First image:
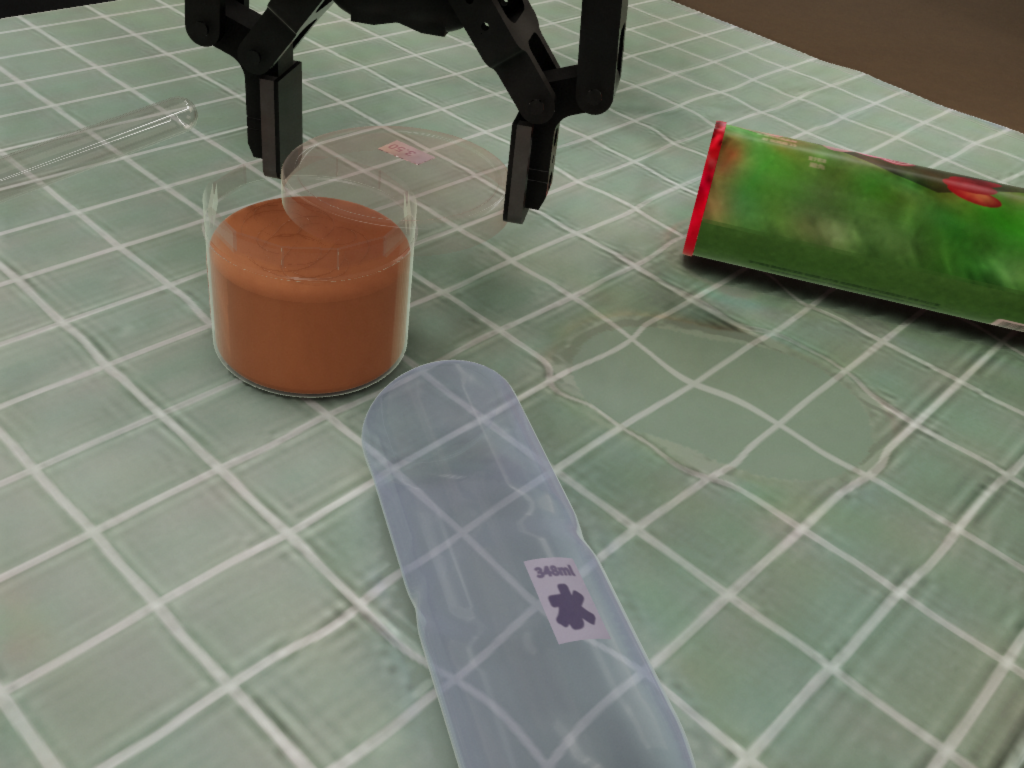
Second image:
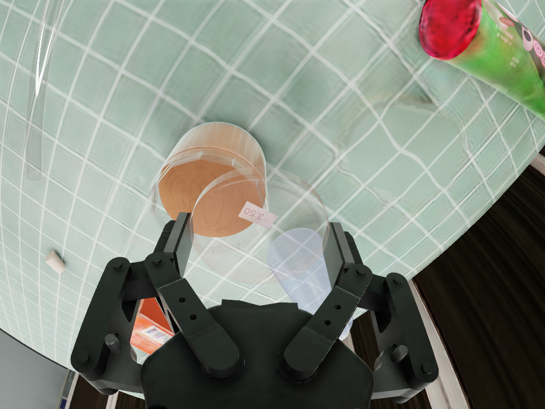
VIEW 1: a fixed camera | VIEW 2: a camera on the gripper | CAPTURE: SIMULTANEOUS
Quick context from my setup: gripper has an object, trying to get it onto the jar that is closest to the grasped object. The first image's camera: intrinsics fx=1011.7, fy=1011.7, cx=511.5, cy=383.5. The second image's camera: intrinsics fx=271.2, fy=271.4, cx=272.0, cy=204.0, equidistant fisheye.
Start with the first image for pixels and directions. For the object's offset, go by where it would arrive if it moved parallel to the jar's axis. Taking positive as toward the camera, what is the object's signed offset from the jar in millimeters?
+13.2 mm
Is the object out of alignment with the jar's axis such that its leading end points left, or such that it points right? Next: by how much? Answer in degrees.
1 deg right
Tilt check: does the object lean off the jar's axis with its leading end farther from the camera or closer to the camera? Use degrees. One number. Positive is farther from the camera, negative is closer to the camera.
-1
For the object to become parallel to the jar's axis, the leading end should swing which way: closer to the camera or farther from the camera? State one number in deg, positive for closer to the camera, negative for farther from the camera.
-1
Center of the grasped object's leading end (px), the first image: (398, 198)
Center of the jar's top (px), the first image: (312, 198)
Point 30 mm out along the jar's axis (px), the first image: (312, 123)
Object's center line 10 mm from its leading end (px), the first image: (399, 173)
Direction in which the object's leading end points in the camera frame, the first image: [-0.10, 0.79, 0.60]
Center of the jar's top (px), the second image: (206, 212)
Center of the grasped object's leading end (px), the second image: (259, 227)
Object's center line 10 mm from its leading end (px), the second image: (259, 238)
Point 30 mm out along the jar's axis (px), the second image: (198, 244)
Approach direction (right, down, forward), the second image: [-0.04, -0.55, 0.83]
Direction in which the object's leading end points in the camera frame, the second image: [-0.03, -0.55, 0.84]
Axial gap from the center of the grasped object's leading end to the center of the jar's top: 0.89 cm
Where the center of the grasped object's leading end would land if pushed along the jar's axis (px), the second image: (259, 219)
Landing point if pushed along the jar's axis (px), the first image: (396, 220)
